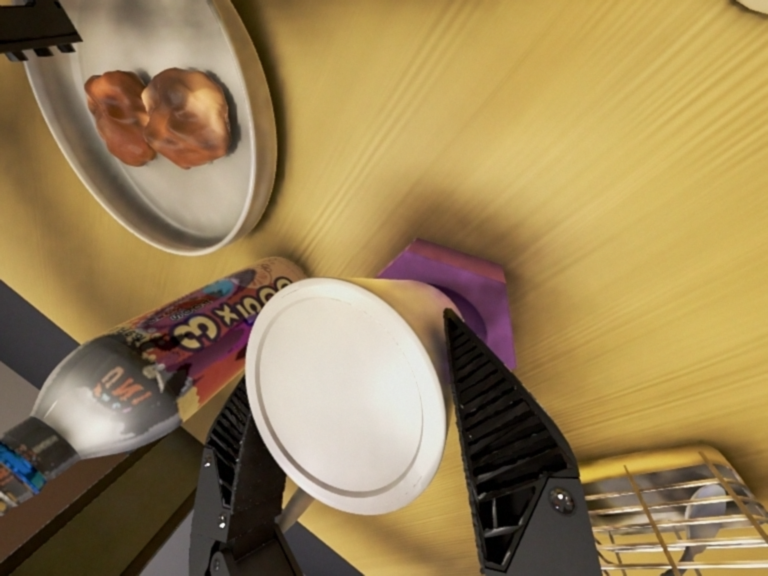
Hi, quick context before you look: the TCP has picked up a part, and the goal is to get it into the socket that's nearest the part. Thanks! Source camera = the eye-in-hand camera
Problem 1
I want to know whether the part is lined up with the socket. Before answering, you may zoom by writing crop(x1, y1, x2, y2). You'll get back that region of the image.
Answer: crop(190, 136, 630, 576)
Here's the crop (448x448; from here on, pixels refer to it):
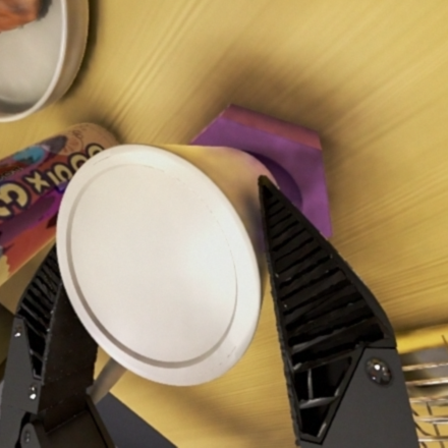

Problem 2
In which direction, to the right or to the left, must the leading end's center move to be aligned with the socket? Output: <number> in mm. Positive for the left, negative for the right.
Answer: -11.3

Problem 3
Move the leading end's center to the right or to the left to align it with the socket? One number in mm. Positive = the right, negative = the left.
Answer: 11.3

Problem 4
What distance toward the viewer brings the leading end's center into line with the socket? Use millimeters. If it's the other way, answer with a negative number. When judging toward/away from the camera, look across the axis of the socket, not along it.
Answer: -2.4

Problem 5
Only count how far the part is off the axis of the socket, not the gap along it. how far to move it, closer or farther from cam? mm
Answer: farther, 2.4 mm

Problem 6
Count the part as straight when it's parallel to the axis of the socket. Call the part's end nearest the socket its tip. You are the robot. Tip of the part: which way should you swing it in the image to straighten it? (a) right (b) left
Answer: b

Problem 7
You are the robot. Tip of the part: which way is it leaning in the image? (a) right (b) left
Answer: a

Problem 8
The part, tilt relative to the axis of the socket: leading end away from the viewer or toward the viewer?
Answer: Away

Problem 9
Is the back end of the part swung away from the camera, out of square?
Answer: No
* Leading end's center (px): [223, 203]
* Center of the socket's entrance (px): [242, 201]
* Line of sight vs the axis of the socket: 36°
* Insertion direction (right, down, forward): [0.31, -0.42, 0.85]
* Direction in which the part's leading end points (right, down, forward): [0.41, -0.08, 0.91]
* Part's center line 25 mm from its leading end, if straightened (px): [214, 228]
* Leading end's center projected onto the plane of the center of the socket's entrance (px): [228, 193]
